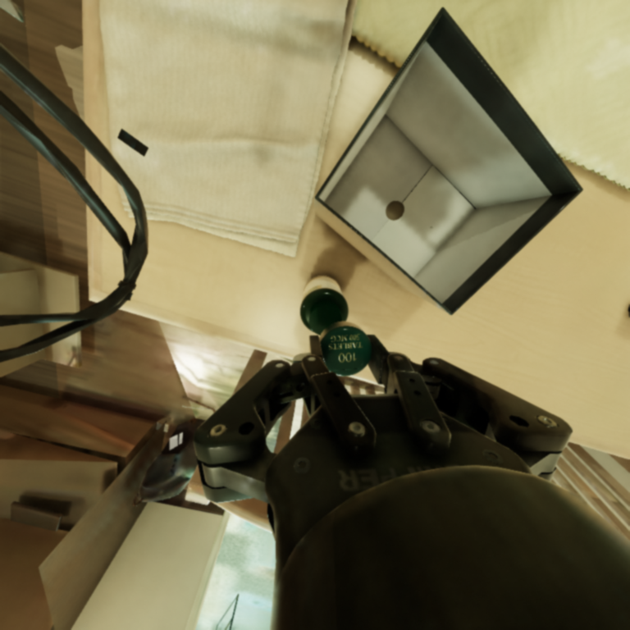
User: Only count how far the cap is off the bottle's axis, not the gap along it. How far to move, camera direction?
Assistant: 10 mm toward the camera.
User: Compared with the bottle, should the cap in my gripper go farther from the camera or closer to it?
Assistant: It should go closer to the camera.
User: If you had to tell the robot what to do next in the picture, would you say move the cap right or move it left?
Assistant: I'd say move it left.
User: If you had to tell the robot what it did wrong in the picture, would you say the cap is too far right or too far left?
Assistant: I'd say it's too far right.
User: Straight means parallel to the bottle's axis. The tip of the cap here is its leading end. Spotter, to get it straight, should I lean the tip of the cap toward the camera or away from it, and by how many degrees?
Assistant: Toward the camera, 6°
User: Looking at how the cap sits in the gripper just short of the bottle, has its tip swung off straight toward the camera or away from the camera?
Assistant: Its tip has swung 6° away from the camera.
